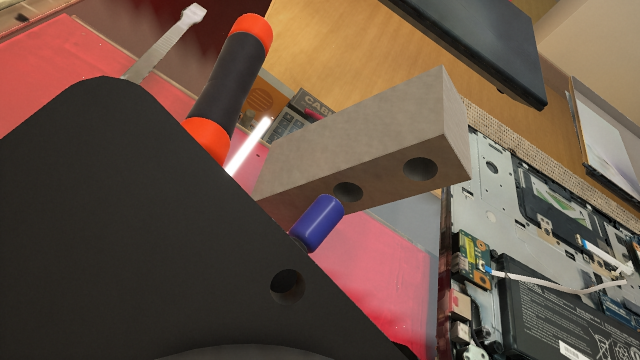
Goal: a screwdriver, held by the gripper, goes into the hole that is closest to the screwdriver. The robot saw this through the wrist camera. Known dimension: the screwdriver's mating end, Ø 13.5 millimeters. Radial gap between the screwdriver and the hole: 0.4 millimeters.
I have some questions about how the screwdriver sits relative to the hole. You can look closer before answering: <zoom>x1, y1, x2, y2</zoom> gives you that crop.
<zoom>270, 130, 440, 300</zoom>
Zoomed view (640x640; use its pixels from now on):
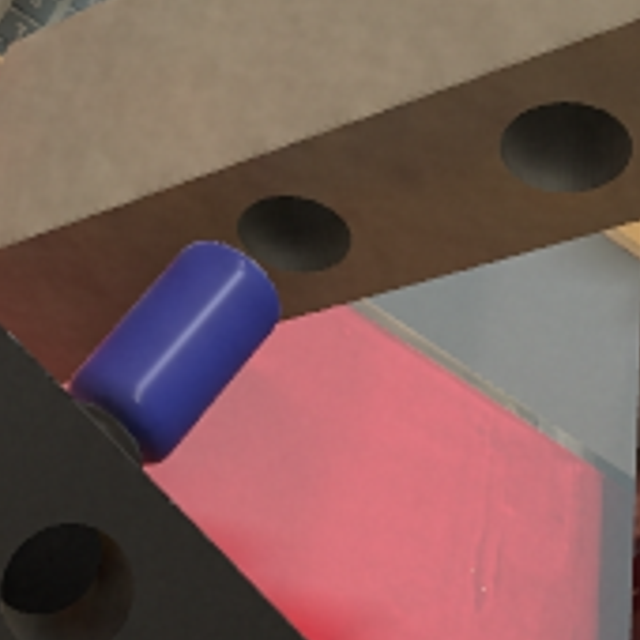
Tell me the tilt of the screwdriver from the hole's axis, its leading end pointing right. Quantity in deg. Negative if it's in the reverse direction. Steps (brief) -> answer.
Leading end at (237,279)
20 mm back along its center line: (131,404)
If it were straight, that would be at (204,426)
The difference has a component of 76.8 px left
At about 9.52 px/mm, that's 76.8 / 9.52 = 8.1 mm
Its back end leans asin(8.1 / 20) = 24° that way, so its leading end points right
Answer: 24
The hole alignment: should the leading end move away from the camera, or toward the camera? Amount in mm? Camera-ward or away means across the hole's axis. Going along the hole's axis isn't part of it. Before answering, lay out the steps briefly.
Leading end at (237,279), hole at (294,235)
Gap along the axis ≈ 16.4 mm
Pushed straight in, it lands at (259,174)
Its miss has a component of 53.2 px toward the camera
Scale that way ≈ 5.4 px/mm
Offset = 53.2 / 5.4 = 9.9 mm
Answer: Away, 9.9 mm
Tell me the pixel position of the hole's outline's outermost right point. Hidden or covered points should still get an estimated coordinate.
(351,246)
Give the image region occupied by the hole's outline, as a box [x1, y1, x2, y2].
[237, 195, 351, 272]
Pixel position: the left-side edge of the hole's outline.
(237,223)
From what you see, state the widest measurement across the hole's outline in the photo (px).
116 px
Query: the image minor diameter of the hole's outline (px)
75 px
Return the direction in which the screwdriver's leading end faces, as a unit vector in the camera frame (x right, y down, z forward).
[0.57, -0.63, 0.52]
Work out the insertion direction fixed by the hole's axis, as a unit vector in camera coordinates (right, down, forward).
[0.19, -0.73, 0.66]
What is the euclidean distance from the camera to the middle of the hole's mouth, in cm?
18.7 cm
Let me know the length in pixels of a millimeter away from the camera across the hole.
5.2
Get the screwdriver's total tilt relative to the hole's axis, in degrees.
24°
